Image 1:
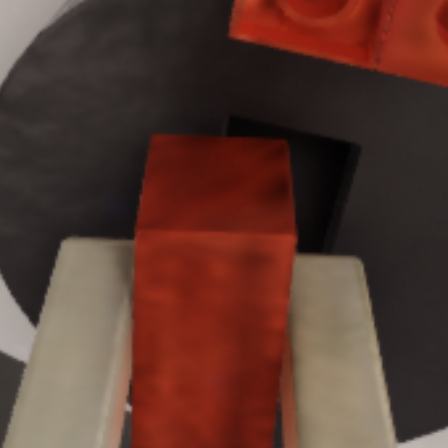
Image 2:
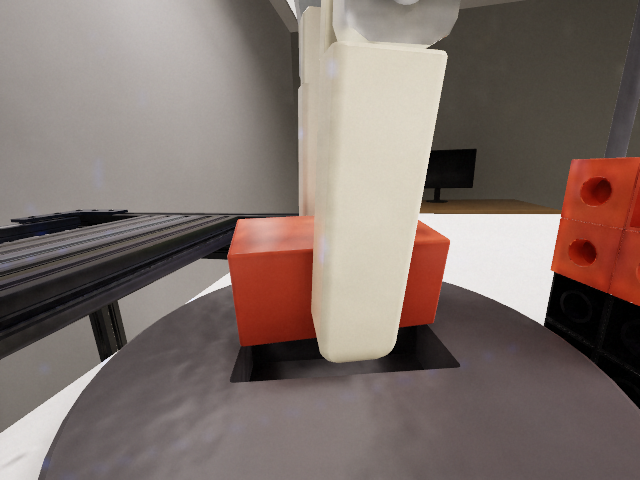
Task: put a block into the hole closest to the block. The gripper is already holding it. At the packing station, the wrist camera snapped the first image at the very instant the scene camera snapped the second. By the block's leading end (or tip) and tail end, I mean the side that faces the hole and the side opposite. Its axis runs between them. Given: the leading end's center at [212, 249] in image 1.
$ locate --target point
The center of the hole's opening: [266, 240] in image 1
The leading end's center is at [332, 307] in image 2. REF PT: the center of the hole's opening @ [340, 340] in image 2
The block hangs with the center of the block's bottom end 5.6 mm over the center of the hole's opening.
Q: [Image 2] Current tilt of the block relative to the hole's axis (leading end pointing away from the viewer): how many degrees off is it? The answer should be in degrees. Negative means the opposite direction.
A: +9
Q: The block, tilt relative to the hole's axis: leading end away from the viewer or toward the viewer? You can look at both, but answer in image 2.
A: Away
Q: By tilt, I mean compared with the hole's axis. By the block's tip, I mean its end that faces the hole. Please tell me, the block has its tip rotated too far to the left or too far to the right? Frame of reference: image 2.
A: Too far to the left.
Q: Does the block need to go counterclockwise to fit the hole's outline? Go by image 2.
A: No
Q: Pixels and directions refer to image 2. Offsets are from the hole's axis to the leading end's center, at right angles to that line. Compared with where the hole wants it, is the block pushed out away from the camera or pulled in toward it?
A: Pushed out
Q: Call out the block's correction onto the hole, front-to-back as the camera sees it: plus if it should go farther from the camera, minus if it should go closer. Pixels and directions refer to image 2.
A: -11.2 mm
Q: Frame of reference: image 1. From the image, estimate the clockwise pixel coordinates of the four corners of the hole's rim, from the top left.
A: [225, 113], [362, 145], [302, 353], [183, 323]
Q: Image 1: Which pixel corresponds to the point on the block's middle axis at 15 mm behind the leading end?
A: [210, 302]
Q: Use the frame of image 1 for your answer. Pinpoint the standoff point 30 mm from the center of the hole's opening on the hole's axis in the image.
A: [247, 349]
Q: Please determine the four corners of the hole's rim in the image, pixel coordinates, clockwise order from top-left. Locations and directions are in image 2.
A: [249, 321], [417, 311], [462, 367], [227, 383]
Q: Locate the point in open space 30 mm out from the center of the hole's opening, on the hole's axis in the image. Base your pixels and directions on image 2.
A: [339, 248]
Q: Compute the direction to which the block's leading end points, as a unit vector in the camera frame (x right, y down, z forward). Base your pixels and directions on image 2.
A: [0.00, 0.92, 0.39]
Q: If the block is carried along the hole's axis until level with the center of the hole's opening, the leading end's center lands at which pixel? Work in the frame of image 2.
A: [332, 321]
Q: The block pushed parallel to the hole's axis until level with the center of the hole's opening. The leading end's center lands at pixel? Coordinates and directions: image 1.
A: [216, 231]
